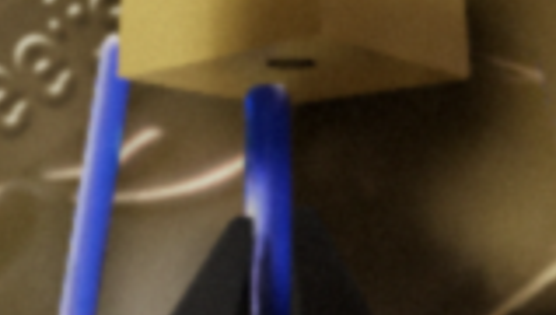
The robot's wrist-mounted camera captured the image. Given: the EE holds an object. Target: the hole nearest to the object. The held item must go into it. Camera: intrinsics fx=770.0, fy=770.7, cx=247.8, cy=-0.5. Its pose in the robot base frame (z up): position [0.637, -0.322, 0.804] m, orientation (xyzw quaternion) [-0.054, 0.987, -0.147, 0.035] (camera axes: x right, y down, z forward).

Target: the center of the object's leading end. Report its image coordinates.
(267, 84)

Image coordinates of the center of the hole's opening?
(291, 63)

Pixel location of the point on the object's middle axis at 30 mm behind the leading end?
(269, 292)

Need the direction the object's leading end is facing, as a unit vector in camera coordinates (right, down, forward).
[0.00, -0.99, 0.14]

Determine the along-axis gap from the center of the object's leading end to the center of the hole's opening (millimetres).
4.0 mm

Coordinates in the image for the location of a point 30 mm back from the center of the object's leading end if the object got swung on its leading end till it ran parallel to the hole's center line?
(268, 297)

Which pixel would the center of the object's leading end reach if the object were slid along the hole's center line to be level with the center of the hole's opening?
(267, 58)

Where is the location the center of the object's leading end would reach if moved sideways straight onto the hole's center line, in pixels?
(291, 88)

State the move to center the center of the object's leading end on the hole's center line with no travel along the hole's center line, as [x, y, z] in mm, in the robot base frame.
[-3.6, -0.4, -3.9]

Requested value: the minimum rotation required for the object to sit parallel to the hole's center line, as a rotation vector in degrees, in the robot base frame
[9, 1, 0]

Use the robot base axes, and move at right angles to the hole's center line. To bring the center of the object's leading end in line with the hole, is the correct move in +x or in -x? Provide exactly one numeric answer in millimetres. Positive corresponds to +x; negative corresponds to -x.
-3.6

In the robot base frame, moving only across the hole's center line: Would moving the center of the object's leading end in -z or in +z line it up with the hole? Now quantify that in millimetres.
Can't tell exactly from this view: probably between 10.0 mm -z and 1.0 mm +z. I'd look again from closer, or from another side.

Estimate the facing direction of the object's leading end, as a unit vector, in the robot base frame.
[0.11, -0.98, 0.16]

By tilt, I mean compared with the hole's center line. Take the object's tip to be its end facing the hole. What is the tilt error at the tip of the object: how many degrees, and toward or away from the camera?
9° toward the camera

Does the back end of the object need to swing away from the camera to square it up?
No

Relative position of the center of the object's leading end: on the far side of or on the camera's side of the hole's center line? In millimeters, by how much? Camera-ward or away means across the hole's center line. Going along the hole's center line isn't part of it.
Can't tell exactly from this view: probably between 10.0 mm to the camera's side and 1.0 mm to the far side. I'd look again from closer, or from another side.
